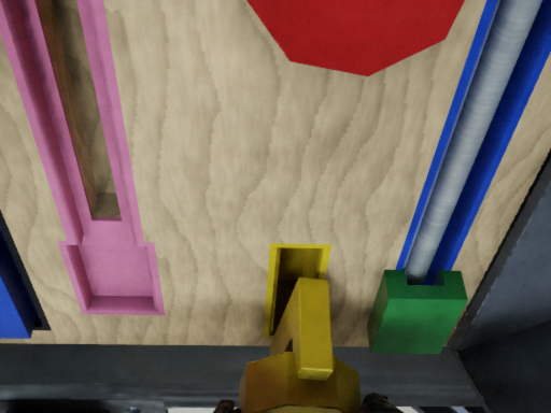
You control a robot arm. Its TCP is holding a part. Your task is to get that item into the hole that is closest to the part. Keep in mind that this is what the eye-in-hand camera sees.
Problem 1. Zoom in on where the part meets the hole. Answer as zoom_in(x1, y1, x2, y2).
zoom_in(150, 133, 430, 413)
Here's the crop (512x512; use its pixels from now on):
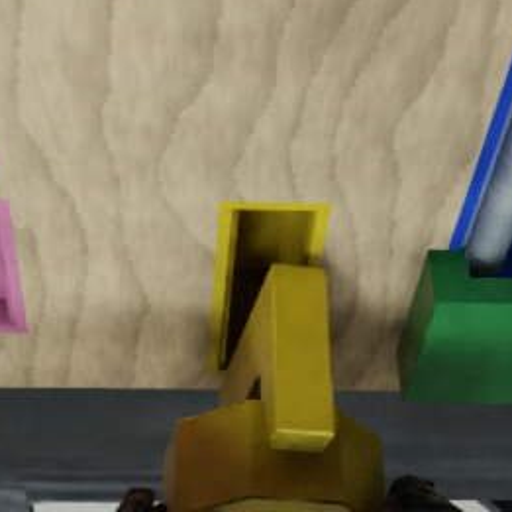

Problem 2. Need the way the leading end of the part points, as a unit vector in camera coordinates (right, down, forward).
[0.00, -0.80, 0.60]

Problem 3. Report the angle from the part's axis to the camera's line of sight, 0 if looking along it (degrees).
62

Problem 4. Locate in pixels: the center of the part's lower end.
(268, 332)

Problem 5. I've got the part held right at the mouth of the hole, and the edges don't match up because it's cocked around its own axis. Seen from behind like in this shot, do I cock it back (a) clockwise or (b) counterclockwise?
b

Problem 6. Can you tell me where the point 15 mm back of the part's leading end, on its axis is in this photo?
(270, 437)

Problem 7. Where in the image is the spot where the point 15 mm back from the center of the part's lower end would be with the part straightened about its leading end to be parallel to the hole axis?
(272, 435)

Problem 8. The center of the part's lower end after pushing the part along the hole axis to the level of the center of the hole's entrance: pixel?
(267, 321)

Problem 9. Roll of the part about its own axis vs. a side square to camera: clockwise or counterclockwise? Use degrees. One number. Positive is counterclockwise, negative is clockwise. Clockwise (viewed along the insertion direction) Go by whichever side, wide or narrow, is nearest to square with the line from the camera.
-13

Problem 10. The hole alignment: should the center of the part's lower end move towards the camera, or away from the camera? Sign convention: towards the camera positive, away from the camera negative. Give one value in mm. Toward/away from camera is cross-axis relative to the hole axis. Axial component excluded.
6.0

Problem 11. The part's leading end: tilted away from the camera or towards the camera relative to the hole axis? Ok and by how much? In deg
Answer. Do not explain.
2° towards

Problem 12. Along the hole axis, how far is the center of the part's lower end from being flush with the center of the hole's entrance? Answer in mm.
1.8 mm
